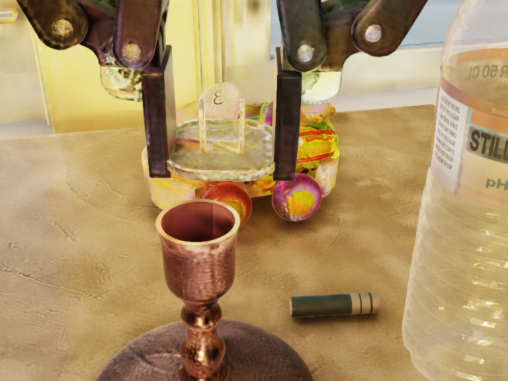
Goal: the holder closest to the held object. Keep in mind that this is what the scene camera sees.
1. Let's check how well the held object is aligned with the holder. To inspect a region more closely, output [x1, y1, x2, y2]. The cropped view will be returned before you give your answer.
[50, 30, 310, 290]
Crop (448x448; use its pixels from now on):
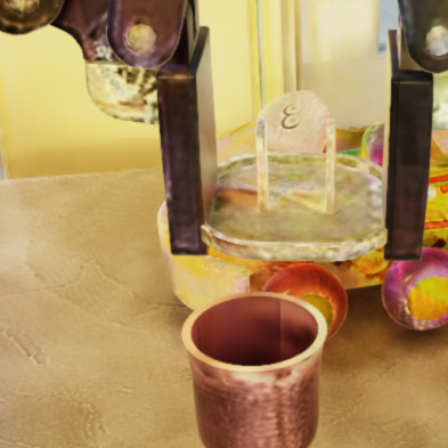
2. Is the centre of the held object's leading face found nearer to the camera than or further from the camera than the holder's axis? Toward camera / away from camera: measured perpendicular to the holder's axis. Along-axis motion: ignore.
nearer
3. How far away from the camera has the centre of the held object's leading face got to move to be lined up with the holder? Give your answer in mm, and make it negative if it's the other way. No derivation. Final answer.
3
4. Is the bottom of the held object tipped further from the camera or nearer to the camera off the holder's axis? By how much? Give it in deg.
4.7° further
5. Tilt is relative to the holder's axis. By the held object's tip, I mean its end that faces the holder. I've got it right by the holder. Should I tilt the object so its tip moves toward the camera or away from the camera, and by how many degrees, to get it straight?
Tip toward the camera, 4.7°
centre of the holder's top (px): (254, 329)
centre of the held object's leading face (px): (297, 211)
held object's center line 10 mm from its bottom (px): (296, 165)
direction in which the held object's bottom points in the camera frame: [-0.01, 0.82, 0.58]
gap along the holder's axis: 28 mm
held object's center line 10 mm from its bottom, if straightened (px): (296, 163)
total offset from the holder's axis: 9 mm
